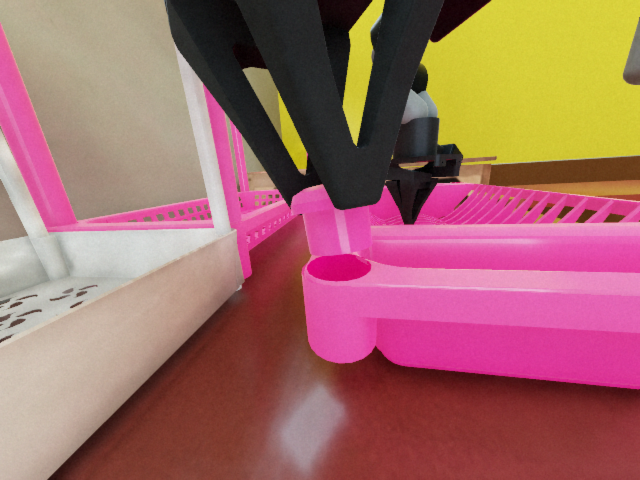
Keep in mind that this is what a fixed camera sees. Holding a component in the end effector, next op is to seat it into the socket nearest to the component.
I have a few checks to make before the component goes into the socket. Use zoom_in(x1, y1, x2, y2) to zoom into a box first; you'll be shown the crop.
zoom_in(270, 200, 420, 350)
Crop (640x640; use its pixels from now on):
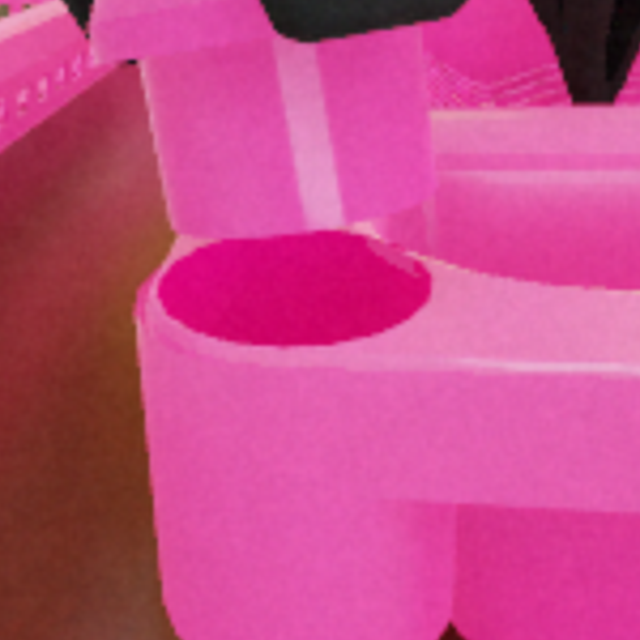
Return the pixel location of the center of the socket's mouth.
[293, 282]
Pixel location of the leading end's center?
[302, 203]
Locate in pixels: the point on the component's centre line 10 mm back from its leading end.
[283, 84]
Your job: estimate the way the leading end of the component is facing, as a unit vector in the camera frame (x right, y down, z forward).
[0.16, 0.98, 0.14]
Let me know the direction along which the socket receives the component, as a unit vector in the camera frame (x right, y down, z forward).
[0.06, 0.95, 0.29]
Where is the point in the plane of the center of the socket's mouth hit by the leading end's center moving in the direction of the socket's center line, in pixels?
[305, 290]
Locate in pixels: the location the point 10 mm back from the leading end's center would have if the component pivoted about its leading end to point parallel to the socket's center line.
[298, 85]
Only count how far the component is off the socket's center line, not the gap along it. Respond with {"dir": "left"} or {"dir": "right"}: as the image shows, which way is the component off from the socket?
{"dir": "right"}
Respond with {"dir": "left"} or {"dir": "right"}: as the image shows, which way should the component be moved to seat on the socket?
{"dir": "left"}
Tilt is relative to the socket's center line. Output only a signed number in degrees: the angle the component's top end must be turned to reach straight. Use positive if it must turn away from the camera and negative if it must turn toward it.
-9
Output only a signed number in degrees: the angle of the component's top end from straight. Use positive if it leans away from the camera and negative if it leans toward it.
9
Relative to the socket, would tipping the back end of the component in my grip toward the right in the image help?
Yes
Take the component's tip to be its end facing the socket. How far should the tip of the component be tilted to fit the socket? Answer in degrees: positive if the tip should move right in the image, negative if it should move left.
-7°
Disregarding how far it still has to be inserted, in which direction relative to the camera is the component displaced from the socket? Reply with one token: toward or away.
toward
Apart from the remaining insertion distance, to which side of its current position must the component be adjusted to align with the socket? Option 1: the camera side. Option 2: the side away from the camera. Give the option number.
2
